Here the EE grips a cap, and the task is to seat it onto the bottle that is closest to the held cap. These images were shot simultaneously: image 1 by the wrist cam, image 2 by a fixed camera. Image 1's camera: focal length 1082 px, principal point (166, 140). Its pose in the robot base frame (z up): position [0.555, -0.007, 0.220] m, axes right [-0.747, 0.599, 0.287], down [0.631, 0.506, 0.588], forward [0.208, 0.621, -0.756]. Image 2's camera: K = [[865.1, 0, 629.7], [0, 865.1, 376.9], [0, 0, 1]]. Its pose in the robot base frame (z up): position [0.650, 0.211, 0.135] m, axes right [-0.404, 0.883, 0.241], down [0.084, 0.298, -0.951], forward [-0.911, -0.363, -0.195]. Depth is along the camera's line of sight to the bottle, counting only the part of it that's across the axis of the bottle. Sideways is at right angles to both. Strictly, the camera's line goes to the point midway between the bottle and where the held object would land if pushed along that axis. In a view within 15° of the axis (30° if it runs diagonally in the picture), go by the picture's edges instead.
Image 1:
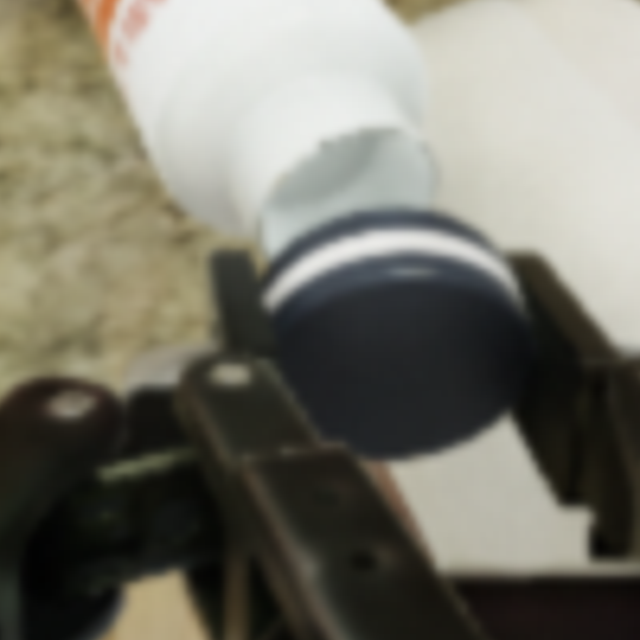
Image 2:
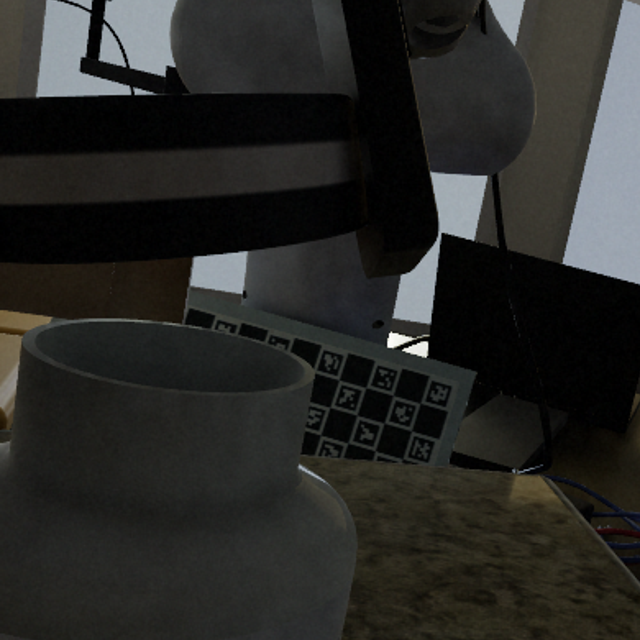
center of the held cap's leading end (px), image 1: (380, 305)
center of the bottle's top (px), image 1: (348, 207)
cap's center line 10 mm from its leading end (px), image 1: (391, 354)
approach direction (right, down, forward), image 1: [-0.29, -0.59, 0.76]
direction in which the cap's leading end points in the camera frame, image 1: [0.00, -0.59, 0.81]
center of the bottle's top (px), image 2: (179, 354)
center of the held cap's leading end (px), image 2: (187, 234)
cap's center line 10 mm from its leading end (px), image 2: (170, 141)
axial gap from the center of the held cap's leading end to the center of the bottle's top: 15.6 mm
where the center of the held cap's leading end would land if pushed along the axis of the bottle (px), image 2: (168, 367)
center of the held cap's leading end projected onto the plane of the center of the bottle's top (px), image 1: (338, 238)
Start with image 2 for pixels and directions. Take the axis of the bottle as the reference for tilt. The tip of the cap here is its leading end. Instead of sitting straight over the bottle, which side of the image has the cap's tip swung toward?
Right
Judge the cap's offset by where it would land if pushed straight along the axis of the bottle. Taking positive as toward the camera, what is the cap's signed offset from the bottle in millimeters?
+6.5 mm
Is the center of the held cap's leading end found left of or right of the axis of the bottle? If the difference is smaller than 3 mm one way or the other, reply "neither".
neither
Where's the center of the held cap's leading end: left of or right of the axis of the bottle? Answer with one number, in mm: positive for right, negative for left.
-1.0
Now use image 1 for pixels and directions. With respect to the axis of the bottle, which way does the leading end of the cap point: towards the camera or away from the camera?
away
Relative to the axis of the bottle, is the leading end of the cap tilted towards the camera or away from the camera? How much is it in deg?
away, 10 deg
